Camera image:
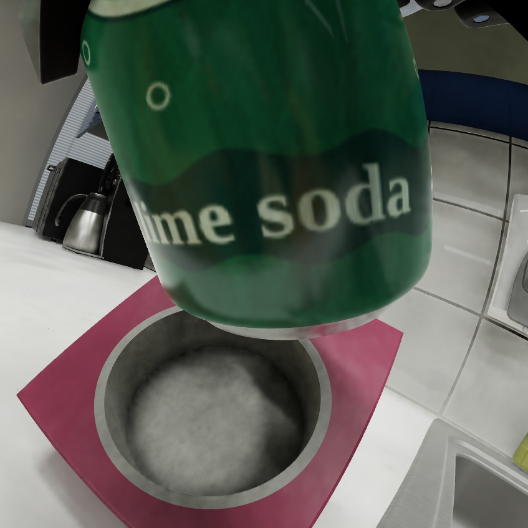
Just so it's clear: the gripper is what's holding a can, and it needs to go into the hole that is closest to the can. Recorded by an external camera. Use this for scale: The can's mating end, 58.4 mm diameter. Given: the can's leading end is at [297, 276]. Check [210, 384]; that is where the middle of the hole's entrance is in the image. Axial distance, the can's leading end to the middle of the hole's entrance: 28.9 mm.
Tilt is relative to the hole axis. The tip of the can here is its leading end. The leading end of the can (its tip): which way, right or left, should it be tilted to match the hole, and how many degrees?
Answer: Left, 13°

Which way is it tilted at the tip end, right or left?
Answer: right

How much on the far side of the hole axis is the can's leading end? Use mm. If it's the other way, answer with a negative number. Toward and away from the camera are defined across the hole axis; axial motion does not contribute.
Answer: 13
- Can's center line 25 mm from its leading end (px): [278, 166]
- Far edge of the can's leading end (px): [292, 241]

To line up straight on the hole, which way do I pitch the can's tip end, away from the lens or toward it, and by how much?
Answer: Away from the lens, 13°

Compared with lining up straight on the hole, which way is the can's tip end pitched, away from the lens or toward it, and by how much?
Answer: Toward the lens, 13°
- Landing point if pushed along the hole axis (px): [282, 352]
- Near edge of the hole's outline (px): [193, 495]
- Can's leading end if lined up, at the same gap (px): [201, 310]
